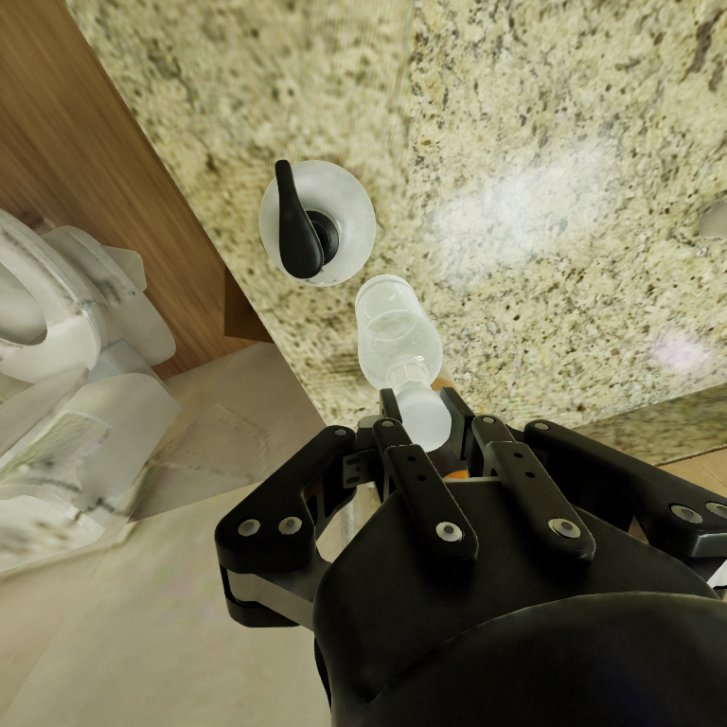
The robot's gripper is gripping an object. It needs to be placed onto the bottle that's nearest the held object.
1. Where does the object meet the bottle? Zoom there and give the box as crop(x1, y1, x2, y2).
crop(350, 350, 480, 480)
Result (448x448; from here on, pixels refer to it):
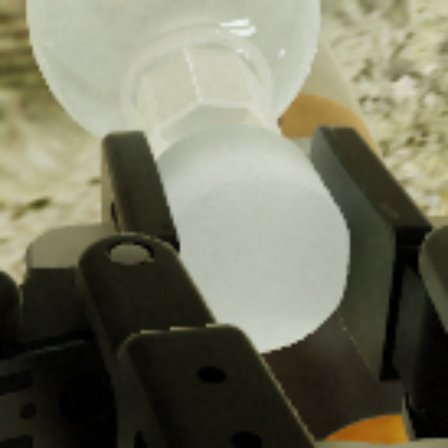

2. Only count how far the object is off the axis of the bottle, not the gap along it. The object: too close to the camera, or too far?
Too close

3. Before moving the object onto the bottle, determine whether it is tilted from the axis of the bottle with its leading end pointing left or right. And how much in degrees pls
Left, 4°

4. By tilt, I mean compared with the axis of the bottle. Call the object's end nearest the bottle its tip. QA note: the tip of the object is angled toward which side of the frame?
Left

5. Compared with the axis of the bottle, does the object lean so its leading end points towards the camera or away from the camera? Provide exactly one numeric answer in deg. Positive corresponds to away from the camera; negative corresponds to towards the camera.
12

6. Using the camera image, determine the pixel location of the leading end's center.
(228, 208)

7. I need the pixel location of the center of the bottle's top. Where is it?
(213, 154)

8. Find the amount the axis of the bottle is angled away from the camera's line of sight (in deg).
38°

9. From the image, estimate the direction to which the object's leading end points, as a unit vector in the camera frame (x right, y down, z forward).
[-0.04, -0.32, 0.95]

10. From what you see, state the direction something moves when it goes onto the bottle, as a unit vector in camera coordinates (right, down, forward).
[-0.04, -0.51, 0.86]

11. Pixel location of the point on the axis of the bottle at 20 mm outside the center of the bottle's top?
(236, 232)

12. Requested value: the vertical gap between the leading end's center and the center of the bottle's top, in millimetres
16.4 mm

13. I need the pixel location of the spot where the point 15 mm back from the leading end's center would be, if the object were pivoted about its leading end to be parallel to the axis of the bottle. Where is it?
(247, 276)

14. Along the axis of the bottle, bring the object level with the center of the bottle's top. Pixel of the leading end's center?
(209, 146)
